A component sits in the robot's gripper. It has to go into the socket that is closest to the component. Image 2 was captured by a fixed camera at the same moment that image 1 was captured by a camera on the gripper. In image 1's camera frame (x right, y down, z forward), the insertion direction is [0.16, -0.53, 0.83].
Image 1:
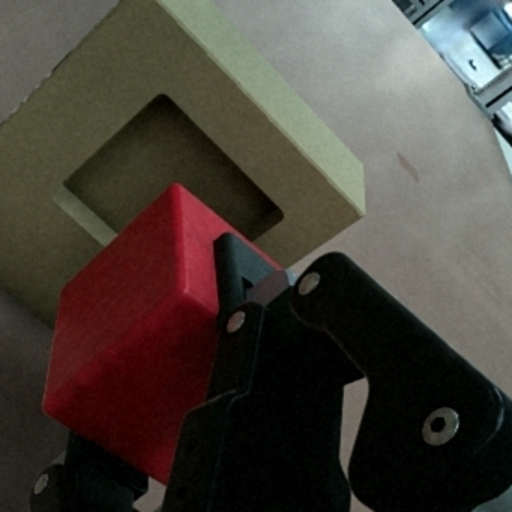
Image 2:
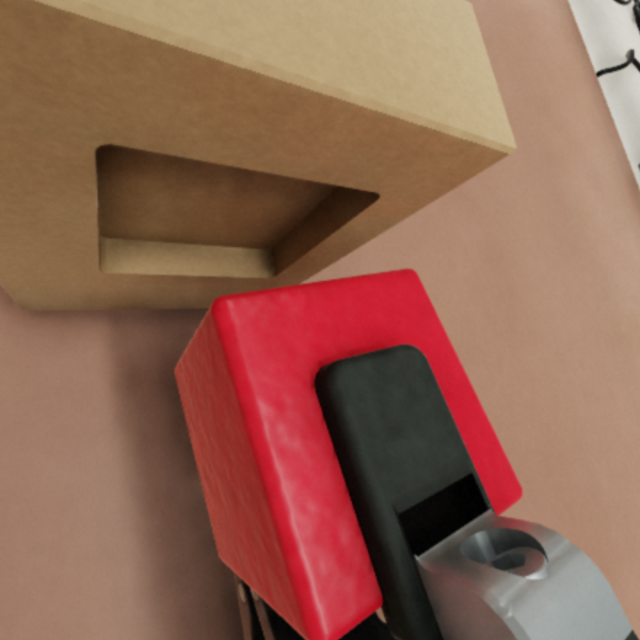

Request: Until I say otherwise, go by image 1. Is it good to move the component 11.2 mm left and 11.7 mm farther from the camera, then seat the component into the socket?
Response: Not yet. That move goes the wrong way. Tilt the component's rear end 11° left and 4° farther from the camera, pivoting on its leading end. Shift the component 11.2 mm left and 11.7 mm closer to the camera. Then push it straight in.
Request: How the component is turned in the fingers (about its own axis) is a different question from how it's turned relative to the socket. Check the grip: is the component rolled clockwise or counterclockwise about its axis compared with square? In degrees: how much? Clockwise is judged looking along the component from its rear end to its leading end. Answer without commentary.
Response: 0°
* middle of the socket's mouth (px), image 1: [165, 205]
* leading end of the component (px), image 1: [178, 283]
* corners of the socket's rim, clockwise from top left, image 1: [47, 195], [162, 90], [287, 216], [167, 303]
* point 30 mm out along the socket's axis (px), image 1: [143, 261]
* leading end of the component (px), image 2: [281, 320]
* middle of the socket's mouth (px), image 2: [222, 239]
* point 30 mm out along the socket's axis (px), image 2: [234, 369]
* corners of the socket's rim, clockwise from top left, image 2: [94, 141], [385, 194], [273, 278], [99, 272]
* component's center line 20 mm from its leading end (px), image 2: [308, 398]
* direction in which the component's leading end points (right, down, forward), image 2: [-0.31, -0.91, 0.28]
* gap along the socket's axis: 18.7 mm
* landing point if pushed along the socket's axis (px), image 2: [272, 251]
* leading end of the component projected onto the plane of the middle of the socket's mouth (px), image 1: [189, 248]
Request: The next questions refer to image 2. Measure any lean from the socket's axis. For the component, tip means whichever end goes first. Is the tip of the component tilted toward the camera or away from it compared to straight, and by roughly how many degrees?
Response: Away from the camera, 5°
